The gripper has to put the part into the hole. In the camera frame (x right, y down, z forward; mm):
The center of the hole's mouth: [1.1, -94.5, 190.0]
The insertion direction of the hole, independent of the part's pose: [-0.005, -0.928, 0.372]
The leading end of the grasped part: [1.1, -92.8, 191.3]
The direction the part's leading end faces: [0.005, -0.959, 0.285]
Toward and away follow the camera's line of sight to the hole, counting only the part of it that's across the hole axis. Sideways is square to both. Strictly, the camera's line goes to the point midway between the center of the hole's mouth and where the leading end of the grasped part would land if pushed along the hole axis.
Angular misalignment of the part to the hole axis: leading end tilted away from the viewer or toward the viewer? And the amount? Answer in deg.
toward, 5 deg
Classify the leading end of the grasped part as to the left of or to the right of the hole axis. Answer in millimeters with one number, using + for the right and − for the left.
0.0
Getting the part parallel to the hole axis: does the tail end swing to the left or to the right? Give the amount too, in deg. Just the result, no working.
right, 1 deg
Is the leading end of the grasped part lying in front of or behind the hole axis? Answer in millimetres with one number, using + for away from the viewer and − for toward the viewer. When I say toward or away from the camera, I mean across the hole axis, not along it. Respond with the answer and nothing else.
1.8
